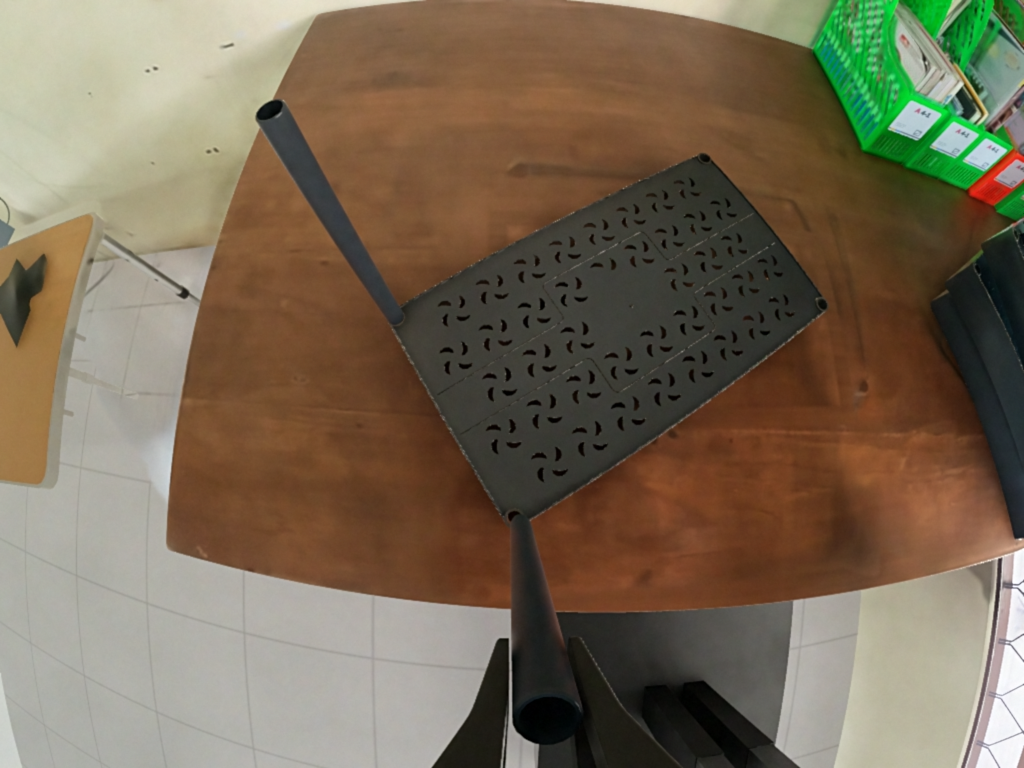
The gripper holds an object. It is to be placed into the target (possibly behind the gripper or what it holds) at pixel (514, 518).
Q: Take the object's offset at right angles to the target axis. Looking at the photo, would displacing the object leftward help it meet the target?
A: Yes

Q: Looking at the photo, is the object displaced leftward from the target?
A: No

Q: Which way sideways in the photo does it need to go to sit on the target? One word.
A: left

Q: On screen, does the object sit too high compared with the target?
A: No

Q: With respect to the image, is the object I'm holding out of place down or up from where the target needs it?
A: down

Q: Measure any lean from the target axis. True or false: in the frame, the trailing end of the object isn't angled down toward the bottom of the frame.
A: False
